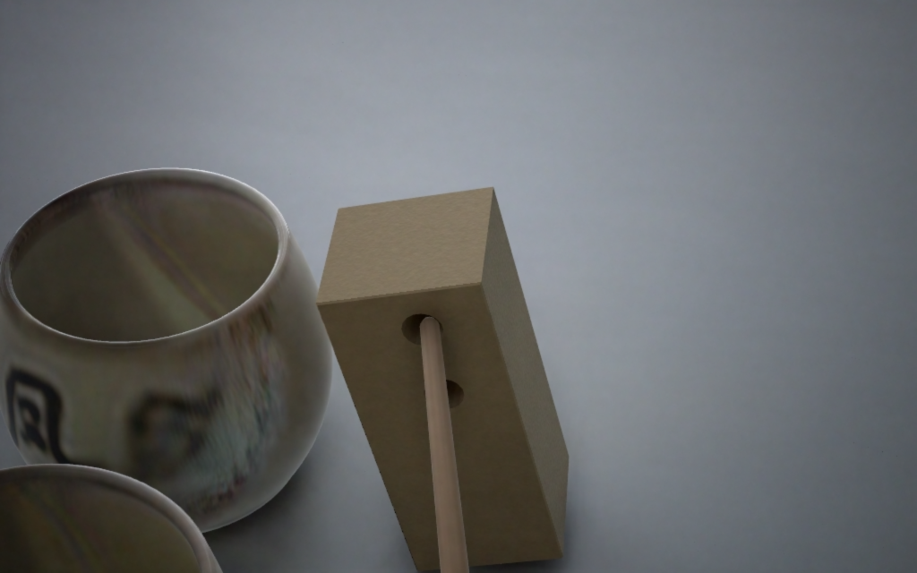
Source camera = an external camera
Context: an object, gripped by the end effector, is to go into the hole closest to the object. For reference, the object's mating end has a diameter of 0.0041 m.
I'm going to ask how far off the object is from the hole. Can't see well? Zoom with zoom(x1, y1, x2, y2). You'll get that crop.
zoom(370, 250, 530, 410)
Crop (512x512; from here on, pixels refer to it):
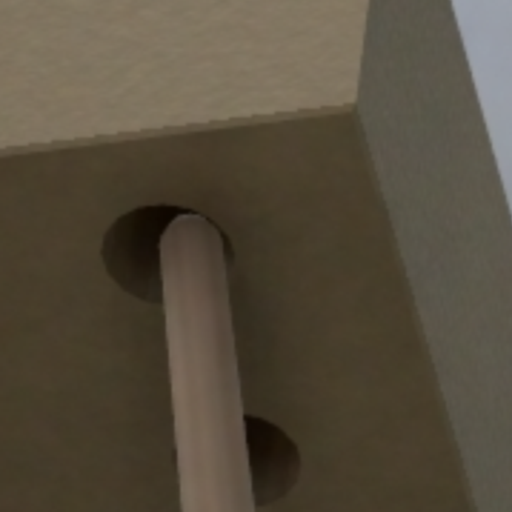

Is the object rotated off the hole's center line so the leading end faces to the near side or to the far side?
near side

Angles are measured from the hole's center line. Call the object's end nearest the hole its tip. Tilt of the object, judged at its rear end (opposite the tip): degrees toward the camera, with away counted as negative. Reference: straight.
-2°

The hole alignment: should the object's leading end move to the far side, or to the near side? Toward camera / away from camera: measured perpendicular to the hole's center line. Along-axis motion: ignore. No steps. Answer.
far side

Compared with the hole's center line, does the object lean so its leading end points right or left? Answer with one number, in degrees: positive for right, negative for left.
-11

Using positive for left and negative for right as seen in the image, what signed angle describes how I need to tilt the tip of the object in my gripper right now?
-11°
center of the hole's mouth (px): [168, 255]
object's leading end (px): [188, 224]
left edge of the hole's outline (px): [101, 244]
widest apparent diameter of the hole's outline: 135 px
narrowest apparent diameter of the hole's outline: 99 px
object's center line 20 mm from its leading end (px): [213, 462]
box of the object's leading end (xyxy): [157, 202, 219, 246]

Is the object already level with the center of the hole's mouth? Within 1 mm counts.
yes
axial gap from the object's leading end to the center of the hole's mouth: 0 mm
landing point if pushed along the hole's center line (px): [189, 220]
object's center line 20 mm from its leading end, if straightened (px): [153, 447]
